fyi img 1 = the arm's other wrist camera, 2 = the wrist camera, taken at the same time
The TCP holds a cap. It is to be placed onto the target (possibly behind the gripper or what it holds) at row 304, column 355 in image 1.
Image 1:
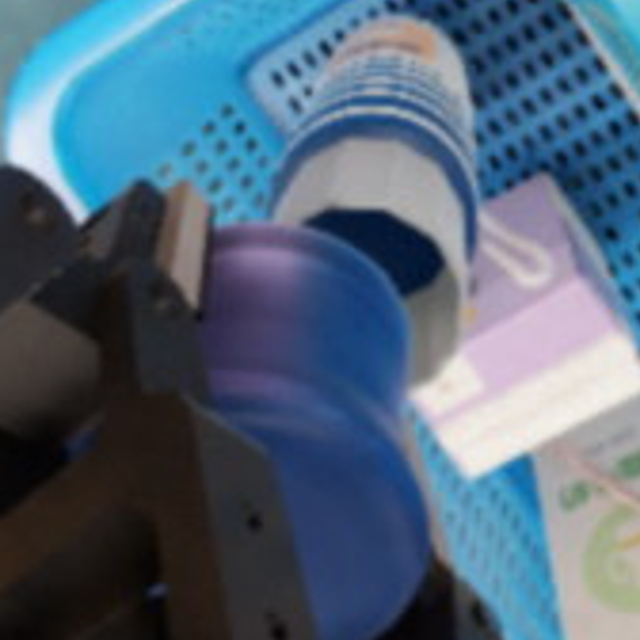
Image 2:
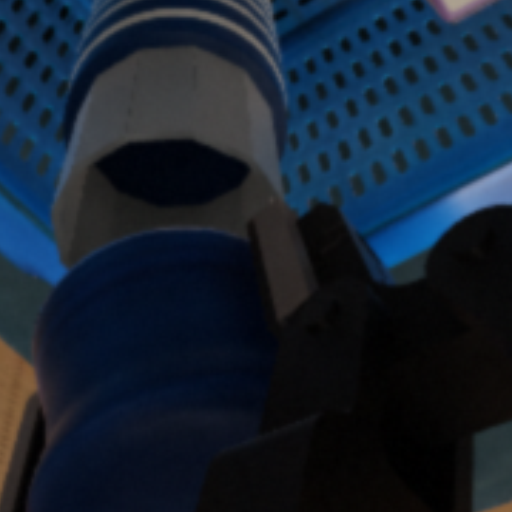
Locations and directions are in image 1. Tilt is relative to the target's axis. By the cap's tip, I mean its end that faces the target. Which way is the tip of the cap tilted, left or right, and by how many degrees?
Left, 5.9 degrees
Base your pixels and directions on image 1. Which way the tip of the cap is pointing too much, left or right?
It points too much to the left.
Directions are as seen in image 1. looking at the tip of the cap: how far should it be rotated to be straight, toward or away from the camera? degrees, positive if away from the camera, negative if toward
+9.3°
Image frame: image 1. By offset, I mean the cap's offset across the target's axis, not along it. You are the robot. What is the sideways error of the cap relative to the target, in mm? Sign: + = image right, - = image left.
-13 mm
